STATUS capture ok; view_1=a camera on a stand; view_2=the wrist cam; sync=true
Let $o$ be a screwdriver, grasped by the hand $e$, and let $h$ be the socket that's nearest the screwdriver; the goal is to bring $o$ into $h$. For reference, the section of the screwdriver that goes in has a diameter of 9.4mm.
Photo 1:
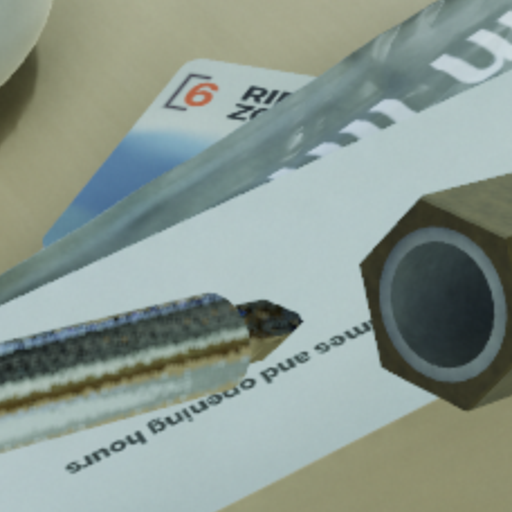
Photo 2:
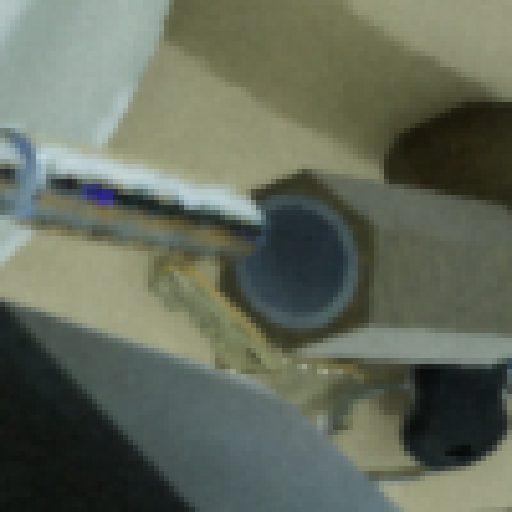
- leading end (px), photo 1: (299,320)
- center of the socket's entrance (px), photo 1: (441,304)
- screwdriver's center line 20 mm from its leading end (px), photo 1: (150,358)
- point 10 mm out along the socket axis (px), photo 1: (380,323)
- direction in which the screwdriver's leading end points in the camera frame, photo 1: [0.72, -0.19, 0.67]
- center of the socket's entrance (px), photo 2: (294,260)
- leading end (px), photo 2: (263,233)
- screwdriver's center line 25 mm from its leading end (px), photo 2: (161,209)
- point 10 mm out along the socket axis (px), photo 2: (254,255)
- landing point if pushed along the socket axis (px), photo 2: (330,242)
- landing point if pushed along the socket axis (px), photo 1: (402,289)

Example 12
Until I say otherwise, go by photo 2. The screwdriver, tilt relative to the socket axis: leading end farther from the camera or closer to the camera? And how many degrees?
3 degrees farther

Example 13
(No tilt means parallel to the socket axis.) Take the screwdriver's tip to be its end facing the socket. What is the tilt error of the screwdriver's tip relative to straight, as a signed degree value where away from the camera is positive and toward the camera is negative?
+3°

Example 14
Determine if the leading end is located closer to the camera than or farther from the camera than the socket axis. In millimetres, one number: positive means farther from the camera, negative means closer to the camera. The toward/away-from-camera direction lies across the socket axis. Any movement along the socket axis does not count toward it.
-4

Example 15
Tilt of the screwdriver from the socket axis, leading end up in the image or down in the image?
down

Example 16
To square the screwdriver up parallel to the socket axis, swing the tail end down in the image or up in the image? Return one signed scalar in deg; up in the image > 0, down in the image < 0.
-2

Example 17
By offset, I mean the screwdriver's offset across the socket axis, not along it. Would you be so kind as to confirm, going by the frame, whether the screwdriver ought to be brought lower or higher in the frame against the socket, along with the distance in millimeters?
Lower, 3 mm

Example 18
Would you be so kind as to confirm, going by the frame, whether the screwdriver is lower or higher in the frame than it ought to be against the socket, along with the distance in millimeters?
Higher, 3 mm
